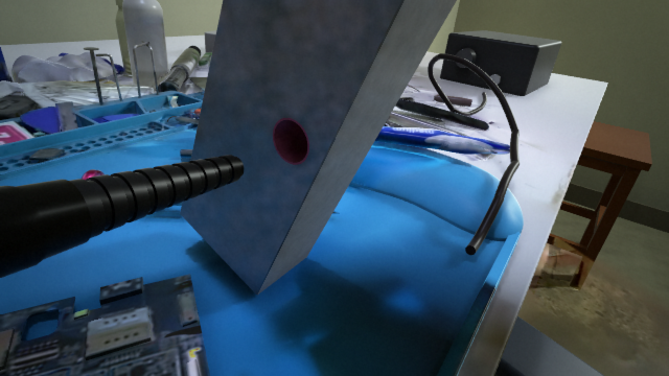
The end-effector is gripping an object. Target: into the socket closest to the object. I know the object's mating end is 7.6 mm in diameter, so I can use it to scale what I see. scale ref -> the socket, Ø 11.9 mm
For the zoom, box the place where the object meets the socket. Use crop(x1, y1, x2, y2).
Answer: crop(90, 20, 330, 260)
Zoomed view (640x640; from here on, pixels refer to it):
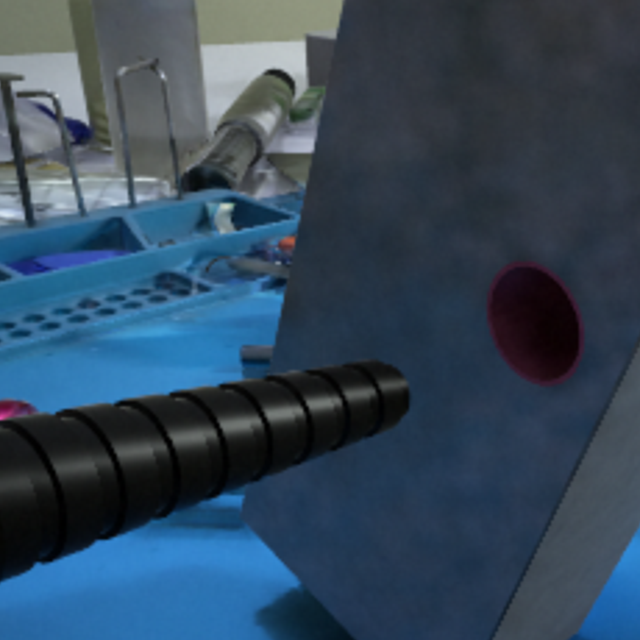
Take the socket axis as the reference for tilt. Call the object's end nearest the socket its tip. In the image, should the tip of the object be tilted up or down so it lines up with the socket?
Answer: up
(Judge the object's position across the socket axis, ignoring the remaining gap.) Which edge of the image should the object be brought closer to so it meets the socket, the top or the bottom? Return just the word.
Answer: top
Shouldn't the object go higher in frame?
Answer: Yes
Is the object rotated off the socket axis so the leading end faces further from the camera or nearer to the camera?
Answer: further
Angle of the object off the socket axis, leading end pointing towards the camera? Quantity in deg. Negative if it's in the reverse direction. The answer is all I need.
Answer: -7
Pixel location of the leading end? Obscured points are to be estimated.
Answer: (389, 391)
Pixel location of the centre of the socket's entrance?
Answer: (534, 324)
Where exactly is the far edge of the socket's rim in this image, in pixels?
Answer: (496, 339)
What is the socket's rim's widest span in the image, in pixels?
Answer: 118
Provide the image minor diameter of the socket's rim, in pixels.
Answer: 83
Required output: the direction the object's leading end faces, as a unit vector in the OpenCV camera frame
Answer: [0.50, -0.24, 0.83]
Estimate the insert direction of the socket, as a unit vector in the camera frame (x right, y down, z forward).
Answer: [0.57, -0.35, 0.74]
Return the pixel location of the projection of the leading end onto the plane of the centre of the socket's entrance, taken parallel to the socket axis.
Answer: (529, 336)
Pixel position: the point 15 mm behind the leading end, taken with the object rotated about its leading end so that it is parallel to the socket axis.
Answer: (242, 450)
